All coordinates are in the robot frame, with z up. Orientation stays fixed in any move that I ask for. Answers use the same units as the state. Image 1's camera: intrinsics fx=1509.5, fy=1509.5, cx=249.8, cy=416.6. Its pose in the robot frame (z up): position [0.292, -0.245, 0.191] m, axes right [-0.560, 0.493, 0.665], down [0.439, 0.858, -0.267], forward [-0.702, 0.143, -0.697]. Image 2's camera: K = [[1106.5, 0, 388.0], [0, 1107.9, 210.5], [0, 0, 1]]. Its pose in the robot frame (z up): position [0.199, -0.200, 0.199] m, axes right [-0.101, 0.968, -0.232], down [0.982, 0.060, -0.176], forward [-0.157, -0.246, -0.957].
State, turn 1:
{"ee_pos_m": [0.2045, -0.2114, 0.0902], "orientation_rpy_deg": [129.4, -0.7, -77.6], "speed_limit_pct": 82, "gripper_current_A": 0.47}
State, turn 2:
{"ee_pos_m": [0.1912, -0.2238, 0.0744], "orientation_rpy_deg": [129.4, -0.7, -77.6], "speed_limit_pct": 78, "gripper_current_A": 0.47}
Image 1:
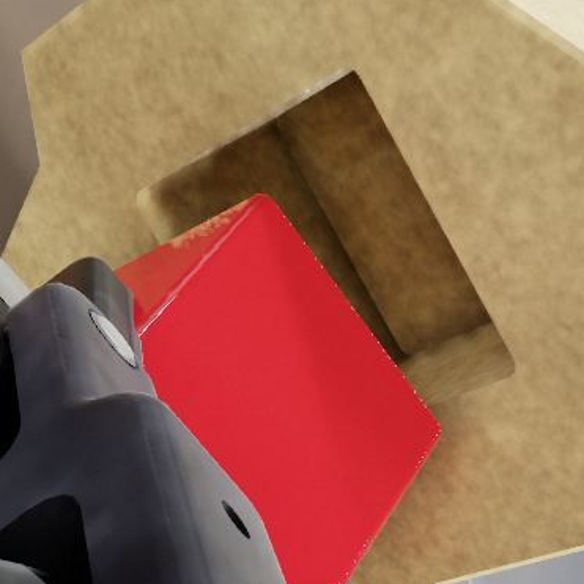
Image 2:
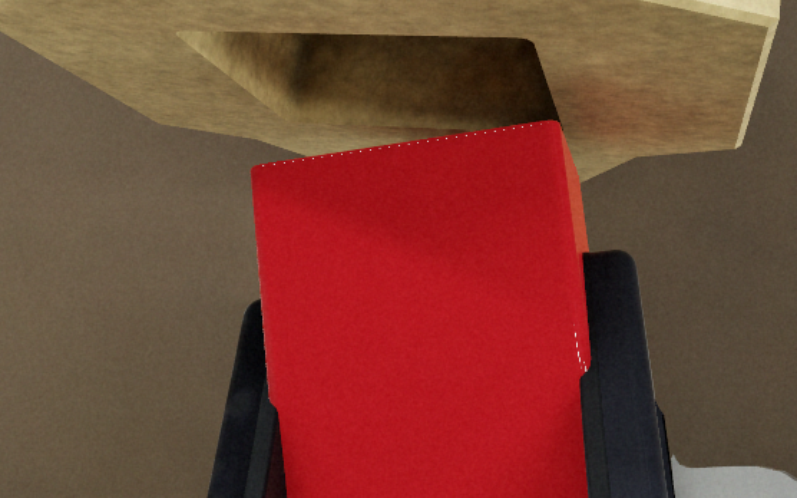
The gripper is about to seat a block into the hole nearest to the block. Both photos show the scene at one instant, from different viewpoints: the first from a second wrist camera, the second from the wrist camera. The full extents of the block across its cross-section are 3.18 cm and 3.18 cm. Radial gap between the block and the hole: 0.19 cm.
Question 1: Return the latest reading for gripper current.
0.47 A

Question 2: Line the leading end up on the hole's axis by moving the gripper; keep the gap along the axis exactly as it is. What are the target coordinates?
[0.1912, -0.2279, 0.0803]

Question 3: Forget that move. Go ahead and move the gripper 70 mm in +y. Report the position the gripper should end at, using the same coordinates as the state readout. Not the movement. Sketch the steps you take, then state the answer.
Now at [0.1912, -0.2238, 0.0744]
Move by [0.0000, 0.0700, 0.0000]
x: 0.1912 + 0.0000 = 0.1912
y: -0.2238 + 0.0700 = -0.1538
z: 0.0744 + 0.0000 = 0.0744
Final answer: [0.1912, -0.1538, 0.0744]
